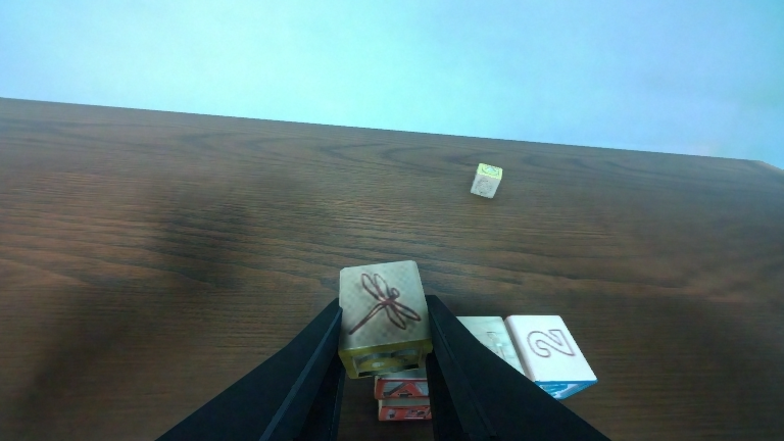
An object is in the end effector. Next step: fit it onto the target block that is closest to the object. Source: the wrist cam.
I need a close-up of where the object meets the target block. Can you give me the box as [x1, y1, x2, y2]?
[270, 181, 530, 441]
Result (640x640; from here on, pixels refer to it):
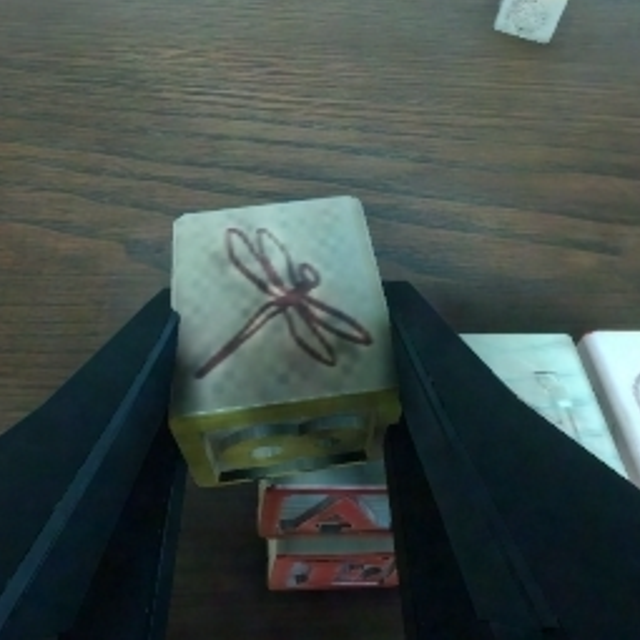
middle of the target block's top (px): [348, 395]
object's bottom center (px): [284, 377]
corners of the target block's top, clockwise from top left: [270, 316], [412, 320], [442, 490], [268, 489]
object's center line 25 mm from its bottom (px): [278, 307]
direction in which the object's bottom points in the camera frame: [0.01, 0.72, 0.69]
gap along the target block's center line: 8.1 mm
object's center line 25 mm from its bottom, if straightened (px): [297, 299]
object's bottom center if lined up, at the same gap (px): [355, 375]
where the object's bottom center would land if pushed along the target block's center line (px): [280, 397]
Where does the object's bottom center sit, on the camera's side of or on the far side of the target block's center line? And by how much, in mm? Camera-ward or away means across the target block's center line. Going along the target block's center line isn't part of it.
camera's side, 4.1 mm
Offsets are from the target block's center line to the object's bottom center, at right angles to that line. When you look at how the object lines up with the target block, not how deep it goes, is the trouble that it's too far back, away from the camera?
No
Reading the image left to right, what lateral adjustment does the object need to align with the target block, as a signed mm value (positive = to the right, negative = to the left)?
+11.8 mm
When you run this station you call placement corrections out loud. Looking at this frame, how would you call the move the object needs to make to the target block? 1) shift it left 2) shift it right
2
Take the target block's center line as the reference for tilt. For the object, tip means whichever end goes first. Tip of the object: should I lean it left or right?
Left.
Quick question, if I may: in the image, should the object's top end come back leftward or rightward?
It should come back 5° rightward.
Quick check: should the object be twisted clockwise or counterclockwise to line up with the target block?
clockwise
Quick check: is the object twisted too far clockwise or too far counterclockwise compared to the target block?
counterclockwise
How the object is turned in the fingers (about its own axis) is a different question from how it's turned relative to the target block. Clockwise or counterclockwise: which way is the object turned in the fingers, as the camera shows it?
counterclockwise
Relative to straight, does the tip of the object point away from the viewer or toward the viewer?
away
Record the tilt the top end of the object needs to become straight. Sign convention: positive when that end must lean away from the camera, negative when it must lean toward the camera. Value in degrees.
4°
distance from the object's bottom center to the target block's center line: 12.5 mm
